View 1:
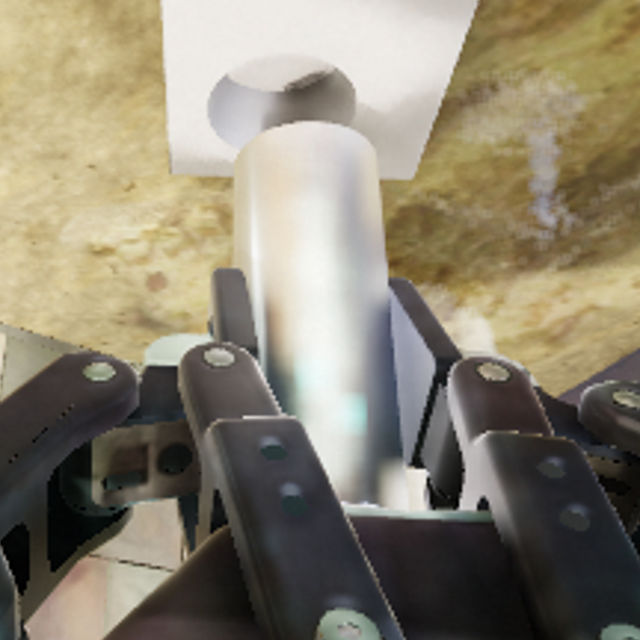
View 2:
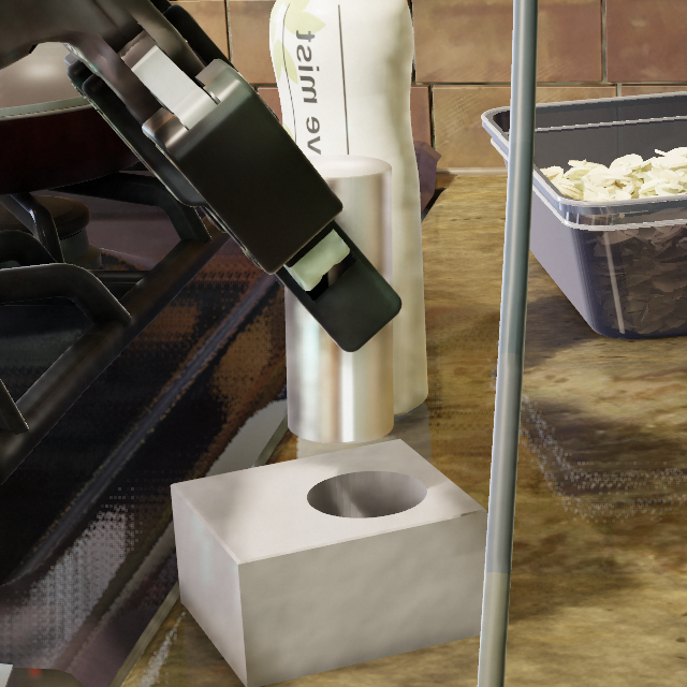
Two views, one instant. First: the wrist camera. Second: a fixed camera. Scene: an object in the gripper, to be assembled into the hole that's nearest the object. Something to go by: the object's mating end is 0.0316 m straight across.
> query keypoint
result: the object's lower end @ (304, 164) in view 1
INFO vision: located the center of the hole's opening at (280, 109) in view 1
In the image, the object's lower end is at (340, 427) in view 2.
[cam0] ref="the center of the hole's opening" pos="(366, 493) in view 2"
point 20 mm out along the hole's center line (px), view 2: (363, 431)
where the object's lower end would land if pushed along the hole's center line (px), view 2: (344, 492)
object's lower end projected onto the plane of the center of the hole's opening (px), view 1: (301, 93)
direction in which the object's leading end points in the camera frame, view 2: [0.00, 0.96, 0.29]
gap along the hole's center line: 21 mm
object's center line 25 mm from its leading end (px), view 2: (340, 346)
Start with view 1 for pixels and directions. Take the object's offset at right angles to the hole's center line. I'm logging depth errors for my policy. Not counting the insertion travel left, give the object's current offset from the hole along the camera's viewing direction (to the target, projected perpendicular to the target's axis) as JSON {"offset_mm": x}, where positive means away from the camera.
{"offset_mm": -5}
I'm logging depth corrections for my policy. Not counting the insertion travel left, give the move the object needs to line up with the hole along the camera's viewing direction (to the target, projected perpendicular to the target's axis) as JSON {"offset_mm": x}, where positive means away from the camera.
{"offset_mm": 5}
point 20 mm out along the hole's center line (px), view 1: (282, 175)
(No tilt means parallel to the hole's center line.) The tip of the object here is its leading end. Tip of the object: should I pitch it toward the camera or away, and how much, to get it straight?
Away, 4°
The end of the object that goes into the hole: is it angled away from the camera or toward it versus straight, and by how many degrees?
Toward the camera, 4°
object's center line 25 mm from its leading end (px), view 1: (308, 262)
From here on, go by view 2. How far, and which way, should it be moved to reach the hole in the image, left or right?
7 mm right
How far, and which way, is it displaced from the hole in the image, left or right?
7 mm left
